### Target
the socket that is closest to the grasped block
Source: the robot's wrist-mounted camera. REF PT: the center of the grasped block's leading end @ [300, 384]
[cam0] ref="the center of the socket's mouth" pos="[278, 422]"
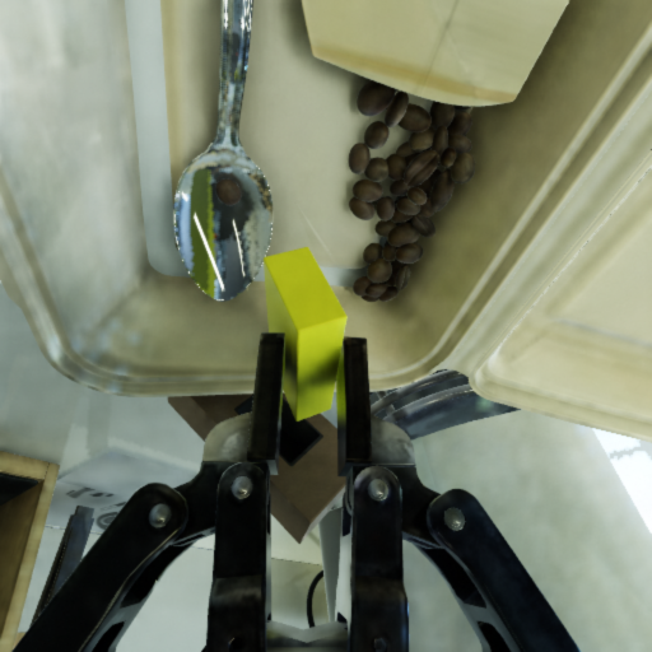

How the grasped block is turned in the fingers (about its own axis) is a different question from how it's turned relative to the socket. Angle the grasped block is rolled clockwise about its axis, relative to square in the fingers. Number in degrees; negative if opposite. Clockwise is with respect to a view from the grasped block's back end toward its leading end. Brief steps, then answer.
Across its leading end, its midline runs from [282, 390] to [316, 378]
Square in the fingers, that would run from [281, 383] to [318, 384]
So it's rolled about 23° counterclockwise
=> -23

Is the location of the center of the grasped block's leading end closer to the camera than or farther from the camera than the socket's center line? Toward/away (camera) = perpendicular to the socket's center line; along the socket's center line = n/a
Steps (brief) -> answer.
Leading end at [300, 384], socket at [278, 422]
Gap along the axis ≈ 29.1 mm
Pushed straight in, it lands at [290, 420]
Its miss has a component of 5.2 px farther from the camera
Scale that way ≈ 2.04 px/mm
Offset = 5.2 / 2.04 = 2.5 mm
=> farther

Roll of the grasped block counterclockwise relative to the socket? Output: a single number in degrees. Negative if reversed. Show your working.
Across its leading end, its midline runs from [282, 390] to [316, 378]
Matched to the socket, that would run from [286, 395] to [312, 372]
So it's rolled about 24° clockwise
=> -24

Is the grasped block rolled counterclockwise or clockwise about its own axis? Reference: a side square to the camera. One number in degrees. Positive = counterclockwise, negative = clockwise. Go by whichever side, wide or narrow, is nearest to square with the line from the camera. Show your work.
Across its leading end, its midline runs from [282, 390] to [316, 378]
Square to the camera, that would run from [281, 383] to [318, 384]
So it's rolled about 23° counterclockwise
=> 23

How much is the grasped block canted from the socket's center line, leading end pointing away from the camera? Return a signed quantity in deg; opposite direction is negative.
7

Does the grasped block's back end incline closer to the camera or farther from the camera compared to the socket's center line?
closer

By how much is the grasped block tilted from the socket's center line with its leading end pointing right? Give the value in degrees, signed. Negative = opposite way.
6

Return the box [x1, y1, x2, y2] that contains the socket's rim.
[237, 386, 320, 463]

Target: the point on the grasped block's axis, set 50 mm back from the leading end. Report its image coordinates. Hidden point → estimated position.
[303, 304]

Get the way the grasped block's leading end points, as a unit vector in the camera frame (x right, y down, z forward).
[-0.07, 0.58, 0.81]

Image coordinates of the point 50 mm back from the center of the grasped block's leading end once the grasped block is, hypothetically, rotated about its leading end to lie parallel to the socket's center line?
[324, 293]
